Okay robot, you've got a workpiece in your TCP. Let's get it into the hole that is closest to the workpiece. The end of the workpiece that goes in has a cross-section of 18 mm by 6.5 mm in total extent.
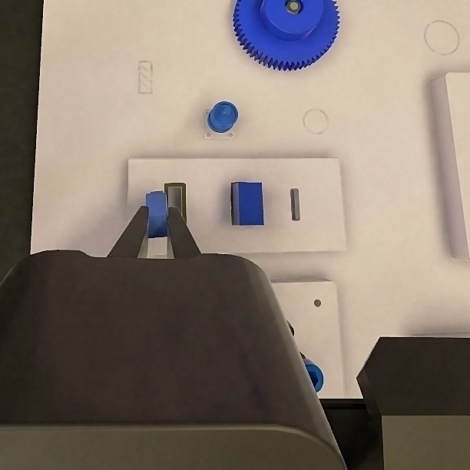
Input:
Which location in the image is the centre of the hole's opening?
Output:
(175, 205)
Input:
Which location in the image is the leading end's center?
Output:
(158, 208)
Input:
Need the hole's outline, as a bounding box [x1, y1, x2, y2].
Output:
[168, 186, 182, 224]
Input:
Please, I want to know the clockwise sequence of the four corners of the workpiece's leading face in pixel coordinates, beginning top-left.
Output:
(150, 191), (163, 190), (166, 225), (154, 226)
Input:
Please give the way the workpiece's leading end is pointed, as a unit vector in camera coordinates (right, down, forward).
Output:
[-0.06, -0.13, 0.99]
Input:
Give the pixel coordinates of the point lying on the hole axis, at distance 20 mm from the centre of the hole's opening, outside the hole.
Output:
(176, 204)
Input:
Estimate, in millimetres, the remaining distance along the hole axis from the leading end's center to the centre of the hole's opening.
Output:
Can't tell exactly from nearly end-on: probably 0 to 21 mm. A look from the side would settle it.
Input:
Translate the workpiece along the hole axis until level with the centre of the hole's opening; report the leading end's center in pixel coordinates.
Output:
(158, 208)
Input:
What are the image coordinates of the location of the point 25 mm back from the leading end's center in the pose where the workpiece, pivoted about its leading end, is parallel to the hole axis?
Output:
(158, 208)
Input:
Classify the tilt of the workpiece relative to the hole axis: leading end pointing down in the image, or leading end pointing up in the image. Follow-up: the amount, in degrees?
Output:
Up, 17°
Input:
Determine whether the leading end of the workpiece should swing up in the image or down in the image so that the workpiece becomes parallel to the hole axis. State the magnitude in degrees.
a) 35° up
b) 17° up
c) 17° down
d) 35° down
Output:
c
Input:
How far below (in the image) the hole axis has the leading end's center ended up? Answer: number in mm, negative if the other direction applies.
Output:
2
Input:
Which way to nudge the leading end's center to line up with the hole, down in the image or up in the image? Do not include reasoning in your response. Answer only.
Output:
Up
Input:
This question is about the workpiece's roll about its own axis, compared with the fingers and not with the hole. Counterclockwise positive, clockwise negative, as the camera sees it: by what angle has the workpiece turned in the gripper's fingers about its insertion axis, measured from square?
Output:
8°
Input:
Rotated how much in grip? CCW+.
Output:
+8°
